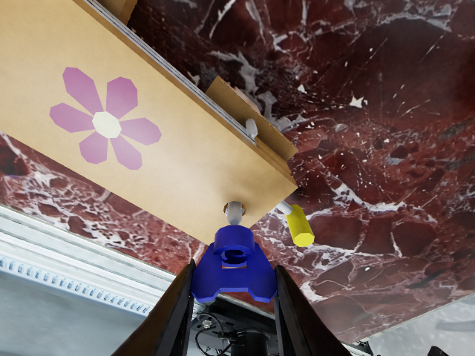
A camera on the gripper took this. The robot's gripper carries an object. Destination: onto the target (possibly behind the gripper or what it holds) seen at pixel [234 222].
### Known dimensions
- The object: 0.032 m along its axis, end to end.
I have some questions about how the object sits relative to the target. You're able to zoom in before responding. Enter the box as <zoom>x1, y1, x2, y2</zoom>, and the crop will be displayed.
<zoom>180, 170, 290, 280</zoom>
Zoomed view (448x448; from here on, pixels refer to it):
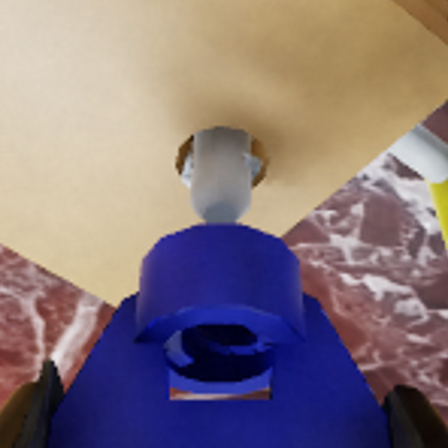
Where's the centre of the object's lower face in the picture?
[220, 269]
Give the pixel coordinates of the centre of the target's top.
[220, 214]
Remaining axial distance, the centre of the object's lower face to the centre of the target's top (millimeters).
9 mm
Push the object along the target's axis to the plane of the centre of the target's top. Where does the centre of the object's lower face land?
[221, 224]
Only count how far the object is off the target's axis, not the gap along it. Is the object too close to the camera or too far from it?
Too far
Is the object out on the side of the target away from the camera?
Yes
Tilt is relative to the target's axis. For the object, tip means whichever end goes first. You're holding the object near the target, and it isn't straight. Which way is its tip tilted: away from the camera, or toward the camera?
toward
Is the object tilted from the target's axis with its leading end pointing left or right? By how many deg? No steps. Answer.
0°
